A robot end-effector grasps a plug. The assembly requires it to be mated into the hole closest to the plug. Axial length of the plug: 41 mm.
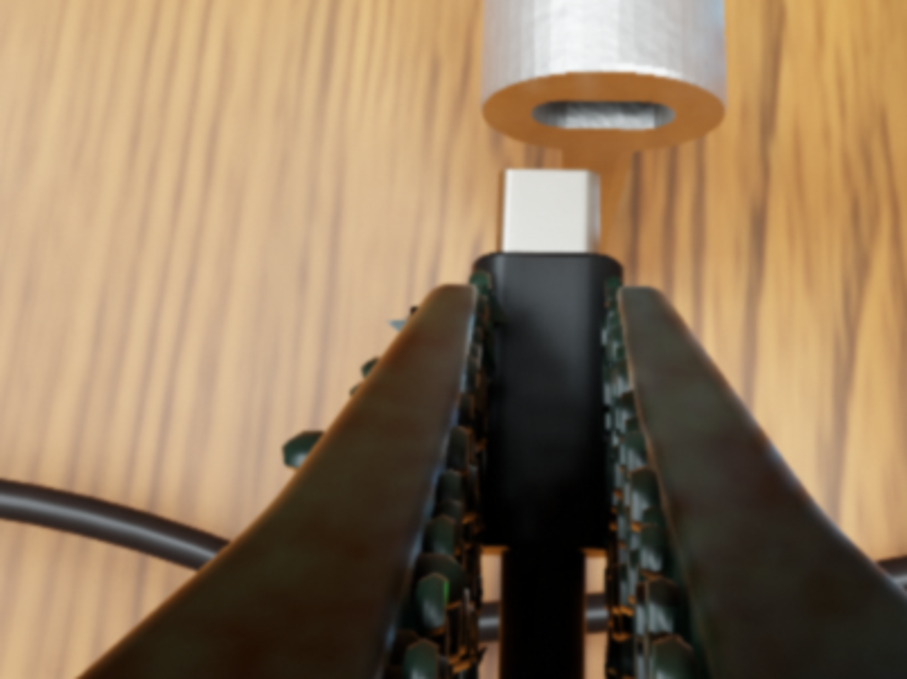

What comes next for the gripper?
Tilt the plug's tail end 4° farther from the camera, pivoting on its leading end. Shift the plug 4.5 mm right and 7.3 mm farther from the camera. Then push it straight in.
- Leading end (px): (549, 174)
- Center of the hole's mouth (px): (602, 115)
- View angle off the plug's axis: 69°
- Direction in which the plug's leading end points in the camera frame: [0.02, -0.89, 0.46]
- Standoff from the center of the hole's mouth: 7.8 mm
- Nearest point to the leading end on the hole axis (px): (602, 200)
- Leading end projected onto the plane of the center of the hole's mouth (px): (550, 85)
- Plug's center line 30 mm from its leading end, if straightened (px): (542, 569)
